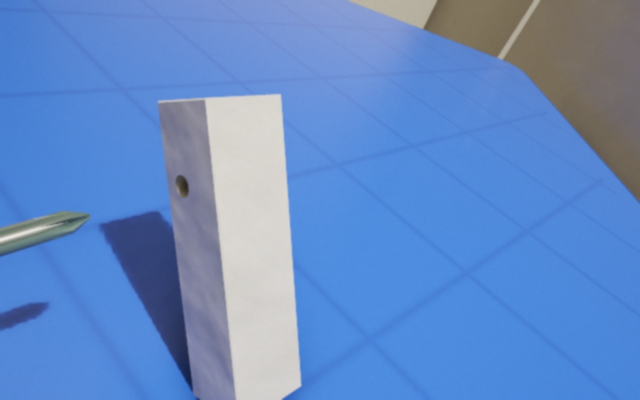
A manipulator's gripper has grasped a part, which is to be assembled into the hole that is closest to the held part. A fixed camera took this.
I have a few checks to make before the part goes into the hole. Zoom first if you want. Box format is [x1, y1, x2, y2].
[0, 80, 300, 380]
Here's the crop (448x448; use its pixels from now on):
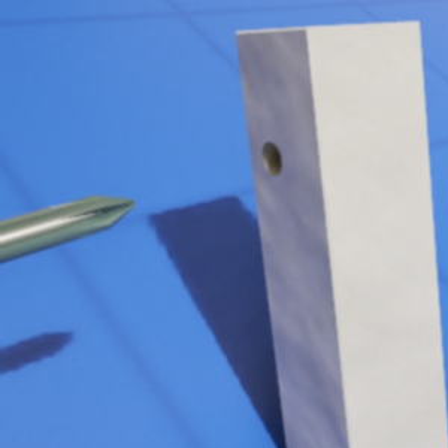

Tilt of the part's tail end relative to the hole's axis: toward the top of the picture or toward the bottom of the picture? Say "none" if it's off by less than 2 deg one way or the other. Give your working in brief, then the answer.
Leading end at (133, 202)
10 mm back along its center line: (68, 222)
If it were straight, that would be at (68, 216)
The difference has a component of 5.6 px toward the bottom of the picture
At about 6.36 px/mm, that's 5.6 / 6.36 = 0.9 mm
Its tail end leans asin(0.9 / 10) = 5° that way, so its leading end points toward the top of the picture
=> down

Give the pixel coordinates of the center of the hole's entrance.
(271, 159)

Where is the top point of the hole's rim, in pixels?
(267, 141)

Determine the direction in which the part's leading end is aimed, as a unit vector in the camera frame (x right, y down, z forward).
[0.70, -0.28, 0.65]

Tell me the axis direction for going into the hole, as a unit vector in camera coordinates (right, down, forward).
[0.67, -0.19, 0.71]

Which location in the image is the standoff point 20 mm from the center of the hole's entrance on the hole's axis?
(172, 178)

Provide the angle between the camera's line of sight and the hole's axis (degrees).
60 deg

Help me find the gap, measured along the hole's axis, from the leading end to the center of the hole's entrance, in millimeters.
28.0 mm

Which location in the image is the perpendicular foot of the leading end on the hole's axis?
(125, 187)
